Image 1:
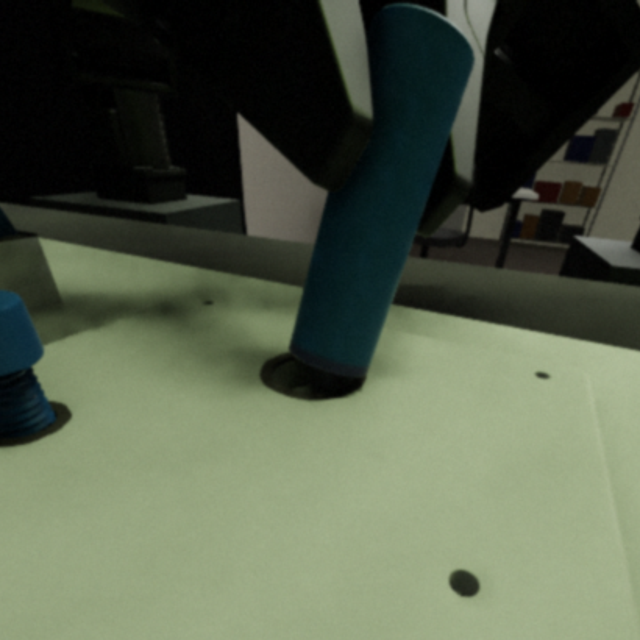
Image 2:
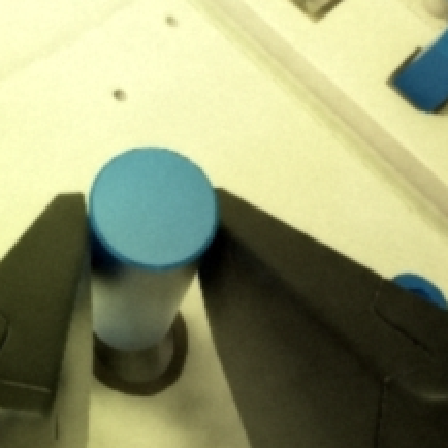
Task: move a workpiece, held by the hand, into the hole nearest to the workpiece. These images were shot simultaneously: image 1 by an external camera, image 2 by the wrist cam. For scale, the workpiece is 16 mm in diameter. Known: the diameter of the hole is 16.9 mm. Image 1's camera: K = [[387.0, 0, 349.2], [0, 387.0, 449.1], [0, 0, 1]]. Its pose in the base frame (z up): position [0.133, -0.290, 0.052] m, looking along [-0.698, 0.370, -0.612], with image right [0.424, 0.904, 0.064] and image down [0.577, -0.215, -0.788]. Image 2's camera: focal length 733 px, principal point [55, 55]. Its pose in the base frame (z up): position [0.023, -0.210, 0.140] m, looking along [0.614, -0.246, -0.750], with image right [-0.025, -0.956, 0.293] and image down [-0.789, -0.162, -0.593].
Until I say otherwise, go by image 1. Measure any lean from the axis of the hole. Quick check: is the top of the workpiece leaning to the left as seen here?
No.
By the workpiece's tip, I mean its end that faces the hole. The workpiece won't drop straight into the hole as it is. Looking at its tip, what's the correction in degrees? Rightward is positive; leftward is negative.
+15°
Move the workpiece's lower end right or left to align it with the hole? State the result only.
Left
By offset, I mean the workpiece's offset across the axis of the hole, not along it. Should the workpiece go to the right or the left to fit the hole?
It should go to the left.
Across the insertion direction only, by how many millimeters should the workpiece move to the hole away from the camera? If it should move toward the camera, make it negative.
+2.7 mm
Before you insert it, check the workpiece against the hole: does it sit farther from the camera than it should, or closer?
Closer
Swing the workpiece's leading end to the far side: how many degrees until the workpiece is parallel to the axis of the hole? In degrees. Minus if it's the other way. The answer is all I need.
12
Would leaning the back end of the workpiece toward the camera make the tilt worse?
No
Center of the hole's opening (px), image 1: [313, 371]
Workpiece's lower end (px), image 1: [328, 362]
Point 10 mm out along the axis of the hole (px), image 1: [313, 324]
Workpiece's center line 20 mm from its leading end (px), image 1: [360, 254]
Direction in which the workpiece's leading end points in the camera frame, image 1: [-0.31, 0.87, 0.40]
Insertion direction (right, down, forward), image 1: [-0.06, 0.79, 0.61]
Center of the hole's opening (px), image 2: [132, 332]
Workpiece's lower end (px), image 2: [129, 304]
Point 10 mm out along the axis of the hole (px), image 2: [154, 313]
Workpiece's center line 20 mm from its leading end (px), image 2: [137, 272]
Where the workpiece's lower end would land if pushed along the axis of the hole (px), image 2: [122, 311]
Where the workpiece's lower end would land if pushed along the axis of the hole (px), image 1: [327, 378]
